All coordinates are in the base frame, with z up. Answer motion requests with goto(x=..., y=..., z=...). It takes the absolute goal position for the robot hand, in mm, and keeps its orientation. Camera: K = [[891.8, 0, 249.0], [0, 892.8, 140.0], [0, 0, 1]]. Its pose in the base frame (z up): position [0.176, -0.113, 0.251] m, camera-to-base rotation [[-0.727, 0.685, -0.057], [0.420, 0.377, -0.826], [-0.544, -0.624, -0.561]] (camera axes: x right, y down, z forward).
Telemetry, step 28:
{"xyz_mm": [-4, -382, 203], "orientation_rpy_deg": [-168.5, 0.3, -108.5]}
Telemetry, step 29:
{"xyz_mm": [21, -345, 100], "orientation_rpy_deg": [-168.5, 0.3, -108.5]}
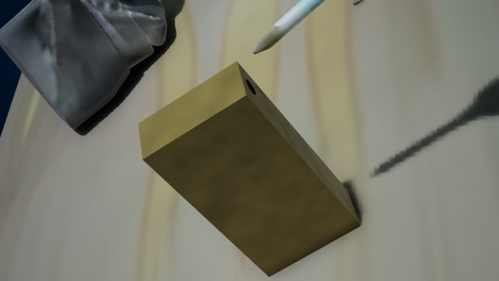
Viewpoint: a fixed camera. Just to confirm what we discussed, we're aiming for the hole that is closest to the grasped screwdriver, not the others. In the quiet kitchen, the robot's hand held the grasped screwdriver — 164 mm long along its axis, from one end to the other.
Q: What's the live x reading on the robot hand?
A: 21
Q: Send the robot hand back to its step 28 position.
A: goto(x=-4, y=-382, z=203)
